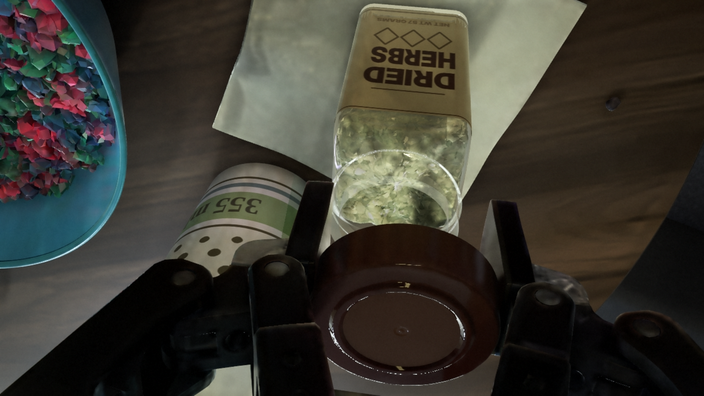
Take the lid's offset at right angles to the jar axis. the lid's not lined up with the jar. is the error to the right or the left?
to the right
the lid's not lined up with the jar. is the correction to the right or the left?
to the left
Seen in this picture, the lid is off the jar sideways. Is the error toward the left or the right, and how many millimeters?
Toward the right, 4 mm
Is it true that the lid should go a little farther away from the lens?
Yes
